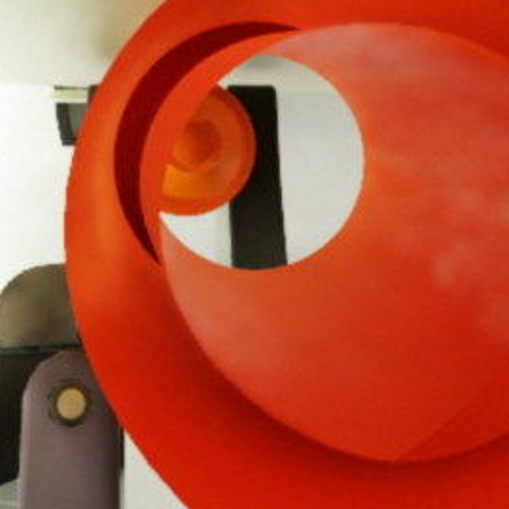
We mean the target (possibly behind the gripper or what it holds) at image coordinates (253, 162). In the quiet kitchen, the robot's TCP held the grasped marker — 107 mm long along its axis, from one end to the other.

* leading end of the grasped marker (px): (194, 142)
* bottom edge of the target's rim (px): (252, 269)
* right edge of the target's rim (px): (363, 163)
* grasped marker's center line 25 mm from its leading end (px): (182, 147)
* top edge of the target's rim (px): (254, 53)
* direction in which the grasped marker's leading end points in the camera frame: [-0.03, -0.03, -1.00]
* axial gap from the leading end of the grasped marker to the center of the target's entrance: 25.0 mm
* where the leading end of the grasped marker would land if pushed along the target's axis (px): (216, 164)
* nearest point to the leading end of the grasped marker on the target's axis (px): (217, 141)

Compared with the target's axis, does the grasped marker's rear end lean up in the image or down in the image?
down

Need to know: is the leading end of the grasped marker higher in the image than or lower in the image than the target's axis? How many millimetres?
0.1 mm lower
